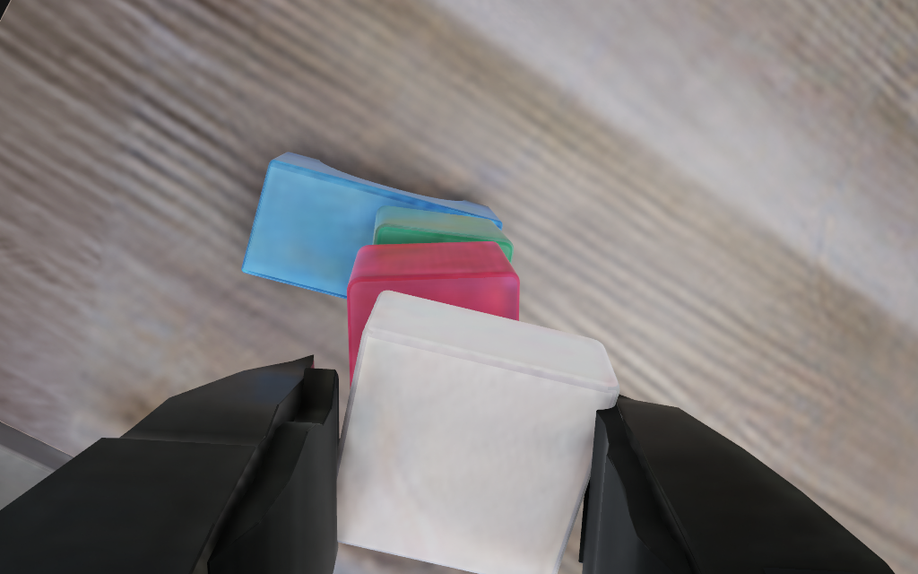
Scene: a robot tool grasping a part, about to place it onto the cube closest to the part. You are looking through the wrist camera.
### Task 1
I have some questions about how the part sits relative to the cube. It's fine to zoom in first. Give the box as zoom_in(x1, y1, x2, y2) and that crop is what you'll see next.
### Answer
zoom_in(200, 104, 670, 574)
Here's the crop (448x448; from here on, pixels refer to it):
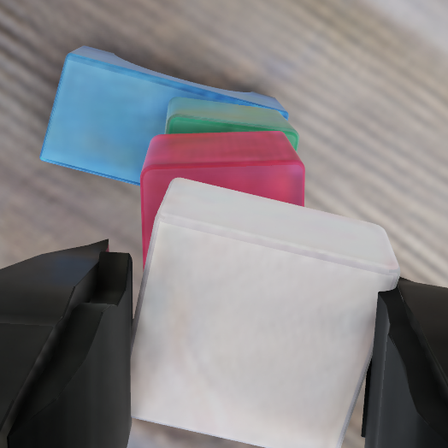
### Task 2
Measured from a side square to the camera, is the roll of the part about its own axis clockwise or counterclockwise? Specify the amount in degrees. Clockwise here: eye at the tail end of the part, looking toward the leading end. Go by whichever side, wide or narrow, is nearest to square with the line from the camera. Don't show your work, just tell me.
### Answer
Clockwise, 11°
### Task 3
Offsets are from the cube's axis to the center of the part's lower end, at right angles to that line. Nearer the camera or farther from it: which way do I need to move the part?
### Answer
Farther from it.
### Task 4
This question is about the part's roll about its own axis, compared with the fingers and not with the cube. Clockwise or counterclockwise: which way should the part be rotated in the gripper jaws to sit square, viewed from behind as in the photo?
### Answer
Counterclockwise
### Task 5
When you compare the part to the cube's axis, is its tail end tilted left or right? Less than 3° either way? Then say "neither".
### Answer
Left
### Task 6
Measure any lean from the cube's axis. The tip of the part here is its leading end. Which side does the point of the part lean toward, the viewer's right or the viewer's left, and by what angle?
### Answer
The viewer's right, 8°
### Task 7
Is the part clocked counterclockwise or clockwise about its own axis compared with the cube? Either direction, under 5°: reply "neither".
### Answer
Clockwise
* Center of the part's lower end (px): [255, 290]
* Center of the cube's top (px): [224, 244]
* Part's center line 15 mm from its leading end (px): [251, 346]
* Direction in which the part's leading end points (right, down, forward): [0.04, -0.31, 0.95]
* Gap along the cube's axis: 26 mm
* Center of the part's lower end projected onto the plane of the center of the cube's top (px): [240, 233]
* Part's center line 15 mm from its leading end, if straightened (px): [267, 338]
